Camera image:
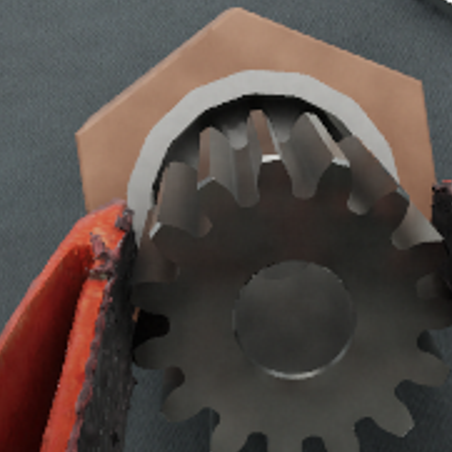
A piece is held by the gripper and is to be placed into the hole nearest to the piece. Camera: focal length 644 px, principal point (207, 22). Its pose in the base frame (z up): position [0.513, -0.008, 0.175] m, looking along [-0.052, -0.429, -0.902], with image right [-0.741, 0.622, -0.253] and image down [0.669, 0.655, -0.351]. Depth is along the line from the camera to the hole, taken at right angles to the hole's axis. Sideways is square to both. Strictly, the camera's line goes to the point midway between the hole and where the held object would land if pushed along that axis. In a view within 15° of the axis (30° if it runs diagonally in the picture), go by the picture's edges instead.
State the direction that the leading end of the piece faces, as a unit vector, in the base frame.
[-0.12, -0.48, -0.87]
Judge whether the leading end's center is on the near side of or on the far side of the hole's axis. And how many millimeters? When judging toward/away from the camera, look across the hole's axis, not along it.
far side, 0.3 mm
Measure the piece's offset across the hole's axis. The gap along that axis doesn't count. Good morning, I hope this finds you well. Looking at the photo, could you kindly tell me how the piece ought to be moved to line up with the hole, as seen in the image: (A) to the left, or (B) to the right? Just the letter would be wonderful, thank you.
B
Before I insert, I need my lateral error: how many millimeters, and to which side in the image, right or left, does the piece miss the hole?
0.8 mm, left
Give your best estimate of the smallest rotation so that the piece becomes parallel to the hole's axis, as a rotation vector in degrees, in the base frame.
[2, -6, 3]
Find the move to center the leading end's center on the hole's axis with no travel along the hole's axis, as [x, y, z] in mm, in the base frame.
[-0.8, -0.1, 0.1]
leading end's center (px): (274, 234)
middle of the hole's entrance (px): (266, 208)
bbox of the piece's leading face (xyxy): [148, 109, 403, 355]
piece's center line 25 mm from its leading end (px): (293, 317)
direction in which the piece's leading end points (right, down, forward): [0.01, -0.09, 1.00]
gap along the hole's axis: 13.0 mm
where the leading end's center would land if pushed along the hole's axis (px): (263, 212)
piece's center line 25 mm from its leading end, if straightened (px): (306, 298)
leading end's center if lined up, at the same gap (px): (277, 231)
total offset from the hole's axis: 0.8 mm
